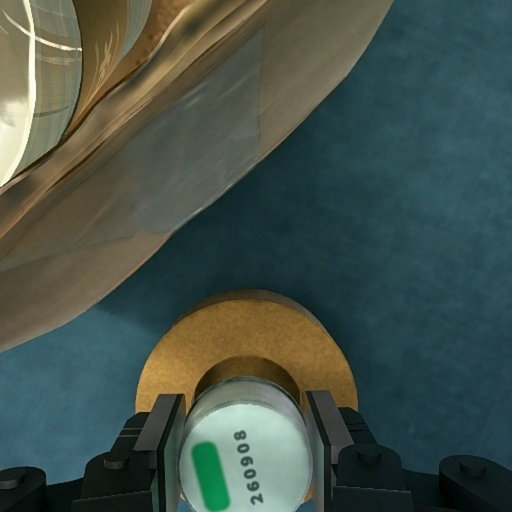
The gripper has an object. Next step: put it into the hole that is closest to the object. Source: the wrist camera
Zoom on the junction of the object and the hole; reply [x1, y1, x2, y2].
[130, 242, 400, 512]
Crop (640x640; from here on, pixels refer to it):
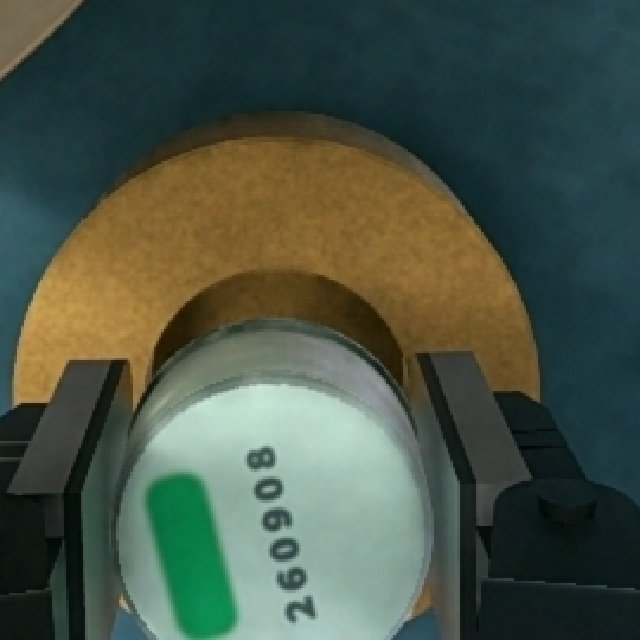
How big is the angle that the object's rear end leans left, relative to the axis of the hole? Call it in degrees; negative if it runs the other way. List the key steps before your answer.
Leading end at (272, 462)
20 mm back along its center line: (271, 536)
If it were straight, that would be at (271, 538)
The difference has a component of 0.4 px right
At about 10.1 px/mm, that's 0.4 / 10.1 = 0.0 mm
Its rear end leans asin(0.0 / 20) = 0° that way
Answer: 0
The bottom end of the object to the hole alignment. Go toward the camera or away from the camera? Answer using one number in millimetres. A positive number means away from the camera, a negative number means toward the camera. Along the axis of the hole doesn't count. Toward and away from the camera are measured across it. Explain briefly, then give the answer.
Leading end at (272, 462), hole at (277, 400)
Gap along the axis ≈ 30.3 mm
Pushed straight in, it lands at (275, 379)
Its miss has a component of 20.5 px toward the camera
Scale that way ≈ 7.18 px/mm
Offset = 20.5 / 7.18 = 2.9 mm
Answer: 2.9
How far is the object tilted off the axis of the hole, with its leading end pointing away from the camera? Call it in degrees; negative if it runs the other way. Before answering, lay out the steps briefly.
If it were straight, the object would be seen about 21° from end-on
It's seen about 20° from end-on
Its rear end leans 21 - 20 = 1° toward the camera, so its leading end points away from the camera
Answer: 1
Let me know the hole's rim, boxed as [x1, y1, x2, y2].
[143, 268, 410, 530]
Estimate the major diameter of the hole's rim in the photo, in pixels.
268
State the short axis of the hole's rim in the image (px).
261
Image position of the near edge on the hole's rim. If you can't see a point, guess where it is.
(280, 267)
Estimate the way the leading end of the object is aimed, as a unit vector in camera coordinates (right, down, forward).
[-0.01, -0.04, 1.00]
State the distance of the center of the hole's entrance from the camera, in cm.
18.8 cm
